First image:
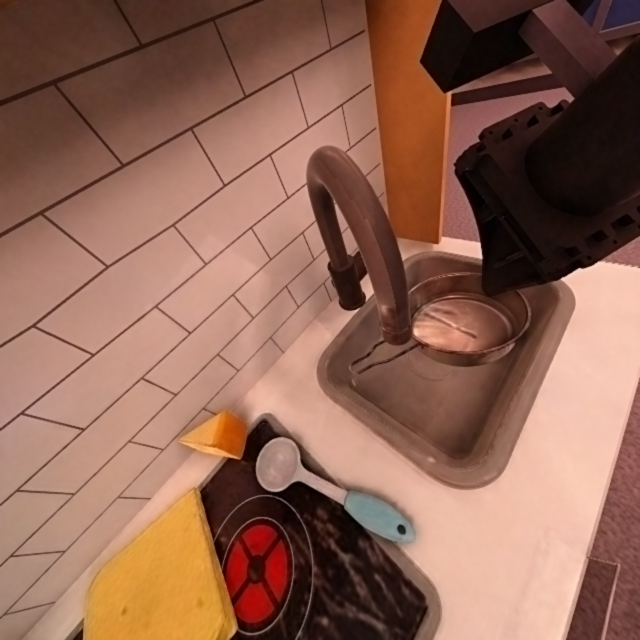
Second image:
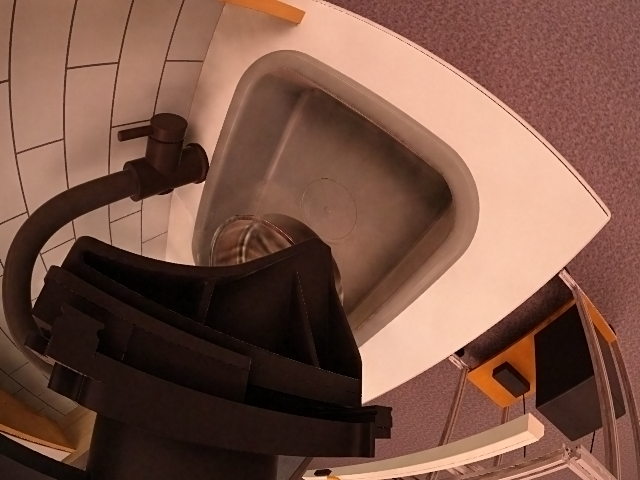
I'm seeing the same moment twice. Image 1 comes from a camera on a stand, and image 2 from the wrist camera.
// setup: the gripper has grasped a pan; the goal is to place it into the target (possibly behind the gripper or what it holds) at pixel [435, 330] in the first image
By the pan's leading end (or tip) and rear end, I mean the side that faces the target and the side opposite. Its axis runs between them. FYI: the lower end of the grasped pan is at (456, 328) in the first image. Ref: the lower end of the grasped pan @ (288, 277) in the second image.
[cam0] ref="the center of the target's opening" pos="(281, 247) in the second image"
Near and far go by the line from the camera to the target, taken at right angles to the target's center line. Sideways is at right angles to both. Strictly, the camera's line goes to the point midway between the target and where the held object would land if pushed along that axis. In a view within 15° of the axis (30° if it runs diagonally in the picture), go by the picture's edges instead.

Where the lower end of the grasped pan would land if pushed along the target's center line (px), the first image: (455, 338)
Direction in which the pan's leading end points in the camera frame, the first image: [0.34, 0.67, 0.66]
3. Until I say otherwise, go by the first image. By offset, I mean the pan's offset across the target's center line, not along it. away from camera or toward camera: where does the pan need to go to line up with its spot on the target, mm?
away from camera, 7.3 mm
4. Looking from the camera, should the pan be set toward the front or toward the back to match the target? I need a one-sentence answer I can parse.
It should be set toward the back.
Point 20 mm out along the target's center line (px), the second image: (263, 258)
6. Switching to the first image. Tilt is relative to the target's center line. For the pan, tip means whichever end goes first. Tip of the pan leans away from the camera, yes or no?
No
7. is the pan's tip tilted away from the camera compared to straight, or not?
no
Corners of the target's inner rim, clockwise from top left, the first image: (416, 250), (571, 281), (473, 490), (313, 373)
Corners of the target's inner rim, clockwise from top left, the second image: (257, 49), (484, 205), (304, 376), (192, 265)
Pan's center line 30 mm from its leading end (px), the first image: (458, 306)
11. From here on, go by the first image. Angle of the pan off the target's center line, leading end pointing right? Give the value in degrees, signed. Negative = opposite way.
3.4
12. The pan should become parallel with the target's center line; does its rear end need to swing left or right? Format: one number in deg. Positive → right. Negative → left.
3.4
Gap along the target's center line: 16.5 mm
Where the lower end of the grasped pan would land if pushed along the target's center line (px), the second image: (301, 266)
